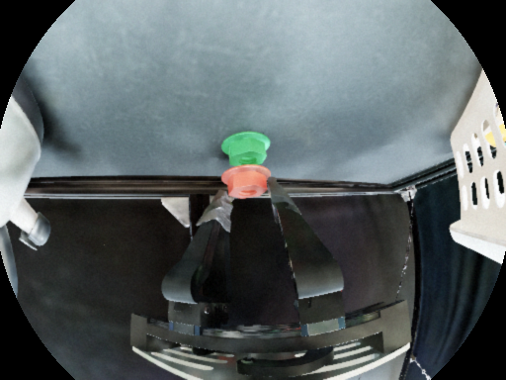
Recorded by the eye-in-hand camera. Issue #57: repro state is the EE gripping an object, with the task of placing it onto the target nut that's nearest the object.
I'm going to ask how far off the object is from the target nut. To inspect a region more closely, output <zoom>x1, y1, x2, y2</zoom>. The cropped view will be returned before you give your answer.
<zoom>180, 130, 280, 230</zoom>
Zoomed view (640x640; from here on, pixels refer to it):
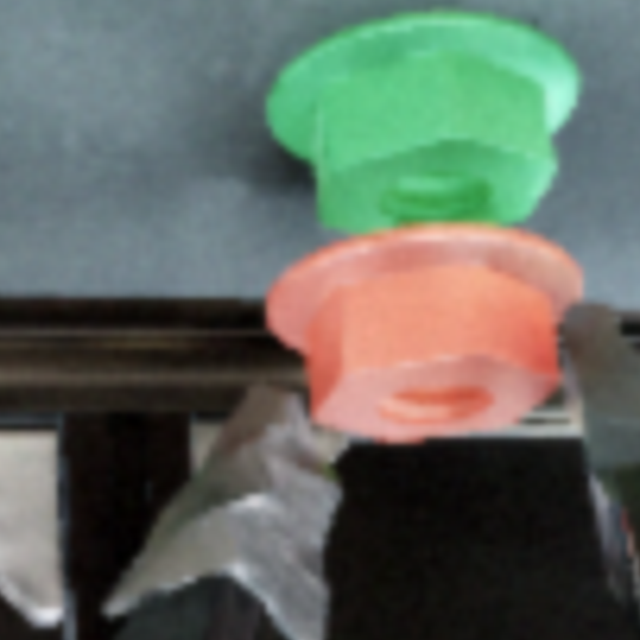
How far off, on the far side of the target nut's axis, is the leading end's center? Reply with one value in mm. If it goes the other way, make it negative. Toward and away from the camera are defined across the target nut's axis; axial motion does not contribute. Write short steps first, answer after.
Leading end at (423, 294), target nut at (434, 199)
Gap along the axis ≈ 8.3 mm
Pushed straight on, it lands at (416, 224)
Its miss has a component of 23.7 px to the far side
Scale that way ≈ 3.68 px/mm
Offset = 23.7 / 3.68 = 6.4 mm
Answer: +6.4
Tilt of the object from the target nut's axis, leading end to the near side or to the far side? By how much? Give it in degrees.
Far side, 5°
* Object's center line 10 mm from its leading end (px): (432, 380)
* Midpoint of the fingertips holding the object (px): (439, 364)
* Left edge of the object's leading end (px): (268, 311)
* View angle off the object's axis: 66°
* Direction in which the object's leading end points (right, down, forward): [-0.11, -0.94, 0.33]
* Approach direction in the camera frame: [-0.11, -0.96, 0.26]
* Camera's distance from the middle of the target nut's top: 12.3 cm
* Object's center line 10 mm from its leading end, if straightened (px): (433, 382)
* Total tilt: 5°
